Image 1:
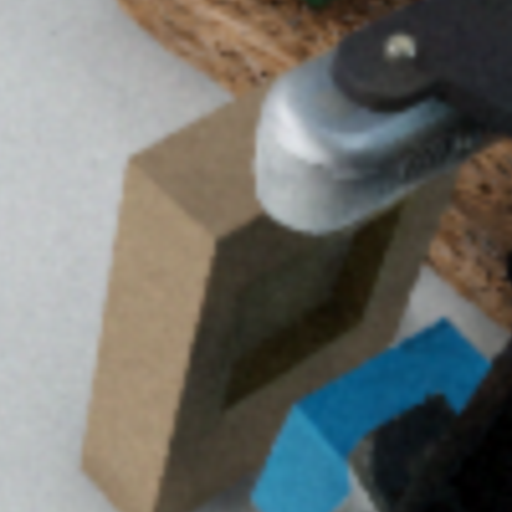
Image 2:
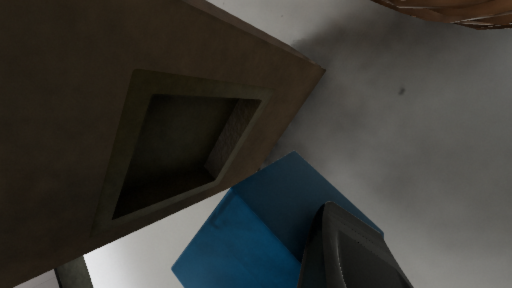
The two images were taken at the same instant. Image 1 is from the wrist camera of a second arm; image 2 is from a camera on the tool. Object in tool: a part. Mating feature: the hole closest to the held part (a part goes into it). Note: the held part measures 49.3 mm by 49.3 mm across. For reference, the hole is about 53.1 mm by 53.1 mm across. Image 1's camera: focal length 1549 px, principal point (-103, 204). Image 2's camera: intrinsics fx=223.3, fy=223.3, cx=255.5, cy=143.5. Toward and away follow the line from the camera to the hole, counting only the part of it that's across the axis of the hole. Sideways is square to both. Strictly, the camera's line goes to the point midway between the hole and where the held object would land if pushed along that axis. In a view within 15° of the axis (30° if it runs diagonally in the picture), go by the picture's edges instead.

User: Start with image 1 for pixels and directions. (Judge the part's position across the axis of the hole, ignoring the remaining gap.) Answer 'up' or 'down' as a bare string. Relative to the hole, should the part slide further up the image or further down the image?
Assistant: up

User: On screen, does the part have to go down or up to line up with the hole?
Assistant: Up

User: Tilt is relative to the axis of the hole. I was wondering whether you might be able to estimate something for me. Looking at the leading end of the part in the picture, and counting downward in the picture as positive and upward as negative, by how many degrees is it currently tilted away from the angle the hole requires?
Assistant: -5.1°
